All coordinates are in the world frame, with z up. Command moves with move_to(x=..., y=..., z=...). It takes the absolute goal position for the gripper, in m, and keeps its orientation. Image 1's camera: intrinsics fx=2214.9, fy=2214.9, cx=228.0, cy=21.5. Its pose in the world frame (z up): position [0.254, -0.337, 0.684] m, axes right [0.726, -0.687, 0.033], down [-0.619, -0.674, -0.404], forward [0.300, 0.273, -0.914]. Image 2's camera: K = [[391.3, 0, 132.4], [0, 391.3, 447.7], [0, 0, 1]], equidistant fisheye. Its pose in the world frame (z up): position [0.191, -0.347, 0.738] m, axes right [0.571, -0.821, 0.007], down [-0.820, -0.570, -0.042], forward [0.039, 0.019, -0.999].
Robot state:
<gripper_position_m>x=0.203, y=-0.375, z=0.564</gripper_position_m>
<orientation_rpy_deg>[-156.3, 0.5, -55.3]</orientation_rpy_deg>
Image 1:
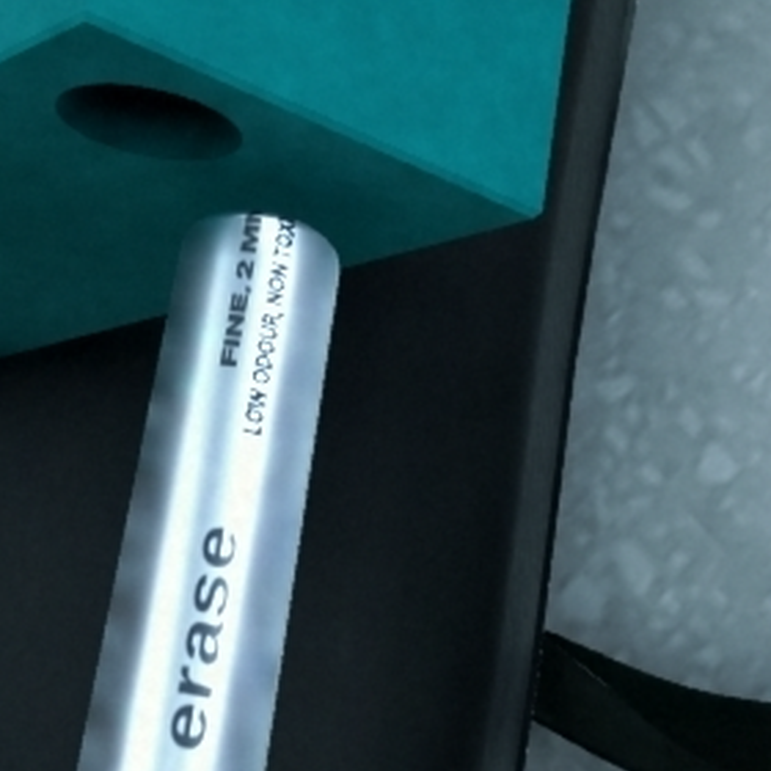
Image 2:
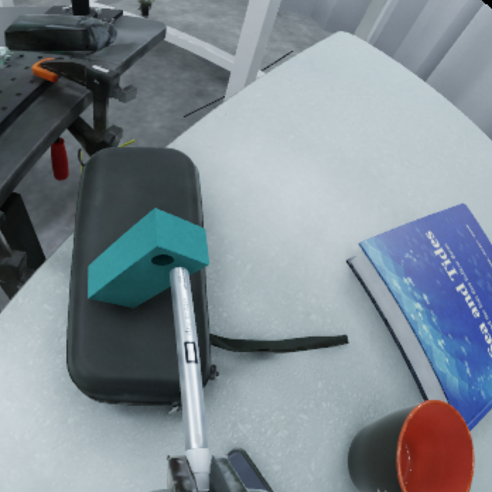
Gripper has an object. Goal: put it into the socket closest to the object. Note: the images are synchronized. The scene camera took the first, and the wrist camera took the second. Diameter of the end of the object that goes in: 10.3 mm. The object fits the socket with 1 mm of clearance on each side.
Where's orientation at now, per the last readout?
[-156.3, 0.5, -55.3]
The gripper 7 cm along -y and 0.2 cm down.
move_to(x=0.203, y=-0.445, z=0.562)
